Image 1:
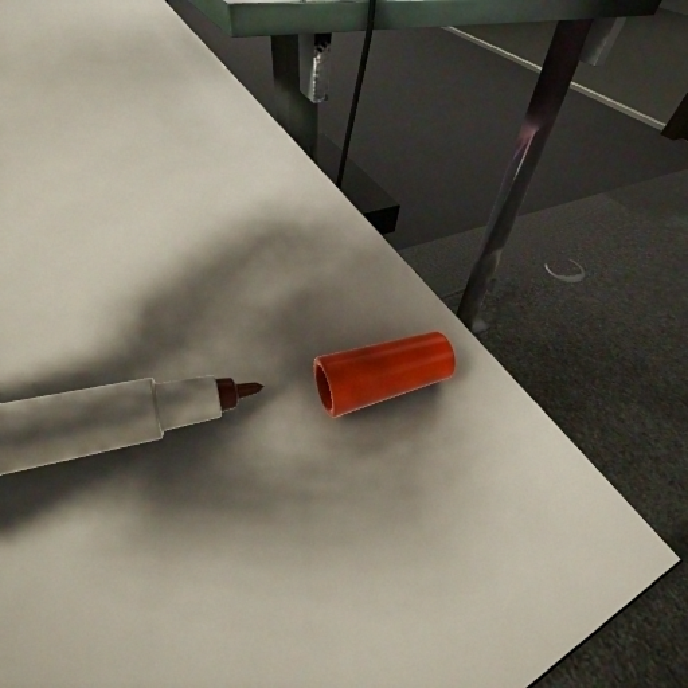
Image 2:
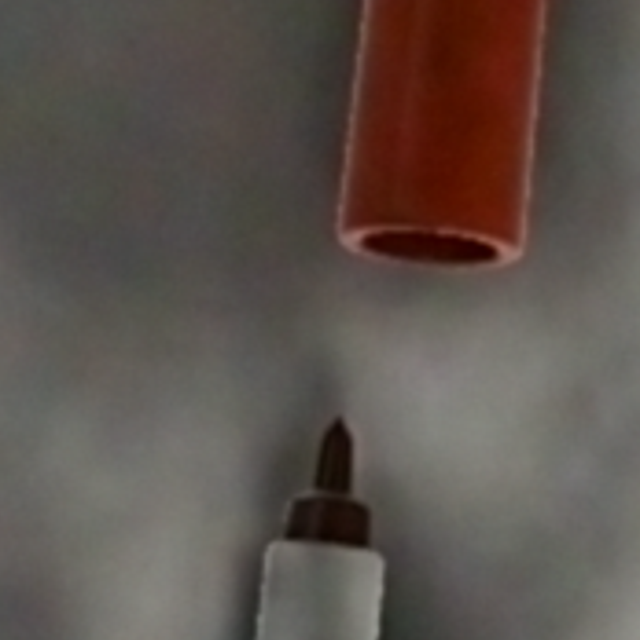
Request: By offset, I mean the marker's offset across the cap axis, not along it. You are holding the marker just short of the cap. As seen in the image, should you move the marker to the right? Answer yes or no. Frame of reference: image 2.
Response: Yes

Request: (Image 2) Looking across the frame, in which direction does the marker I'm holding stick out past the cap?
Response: To the left.

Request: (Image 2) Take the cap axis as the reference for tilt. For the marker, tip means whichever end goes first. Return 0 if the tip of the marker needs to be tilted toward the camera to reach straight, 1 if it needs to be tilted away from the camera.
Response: 0

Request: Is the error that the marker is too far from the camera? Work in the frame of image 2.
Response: Yes

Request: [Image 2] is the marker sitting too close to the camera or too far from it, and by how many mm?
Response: too far from the camera, 1.5 mm

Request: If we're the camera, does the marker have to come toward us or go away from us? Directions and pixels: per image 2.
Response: toward us
